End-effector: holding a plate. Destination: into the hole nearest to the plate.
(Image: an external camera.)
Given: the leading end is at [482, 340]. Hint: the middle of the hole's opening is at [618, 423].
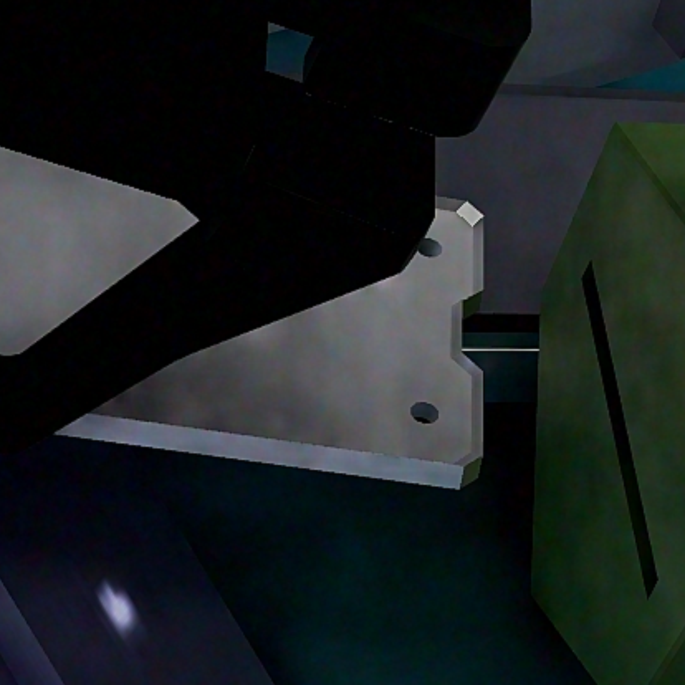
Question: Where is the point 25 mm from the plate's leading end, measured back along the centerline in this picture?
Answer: [302, 312]
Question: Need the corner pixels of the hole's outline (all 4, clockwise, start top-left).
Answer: [590, 257], [658, 581], [647, 600], [581, 278]
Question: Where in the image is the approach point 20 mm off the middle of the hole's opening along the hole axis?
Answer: [479, 425]
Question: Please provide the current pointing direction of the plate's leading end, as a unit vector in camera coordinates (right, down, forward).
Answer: [0.95, 0.15, 0.29]
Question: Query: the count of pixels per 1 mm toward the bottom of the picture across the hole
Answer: 7.1
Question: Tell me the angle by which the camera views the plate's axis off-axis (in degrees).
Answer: 81.2°
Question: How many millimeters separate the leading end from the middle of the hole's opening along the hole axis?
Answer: 17.1 mm
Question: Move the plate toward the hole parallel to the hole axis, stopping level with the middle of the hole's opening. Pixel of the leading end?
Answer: [598, 340]
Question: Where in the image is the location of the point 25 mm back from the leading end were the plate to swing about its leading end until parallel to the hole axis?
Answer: [303, 341]
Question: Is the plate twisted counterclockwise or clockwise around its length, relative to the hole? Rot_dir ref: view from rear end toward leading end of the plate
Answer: Counterclockwise
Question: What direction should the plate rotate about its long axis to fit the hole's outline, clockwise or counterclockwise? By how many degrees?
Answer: Clockwise, 9.6°
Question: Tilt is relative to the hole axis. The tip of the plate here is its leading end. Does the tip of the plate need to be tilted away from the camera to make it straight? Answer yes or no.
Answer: yes
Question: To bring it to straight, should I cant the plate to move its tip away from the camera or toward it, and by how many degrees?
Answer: Tip away from the camera, 6.3°
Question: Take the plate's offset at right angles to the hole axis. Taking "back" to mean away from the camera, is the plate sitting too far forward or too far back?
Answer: too far back
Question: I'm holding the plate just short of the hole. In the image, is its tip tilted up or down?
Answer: Down
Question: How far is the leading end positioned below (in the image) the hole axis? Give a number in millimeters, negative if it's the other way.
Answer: -11.8
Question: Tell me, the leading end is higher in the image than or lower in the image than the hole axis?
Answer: Higher
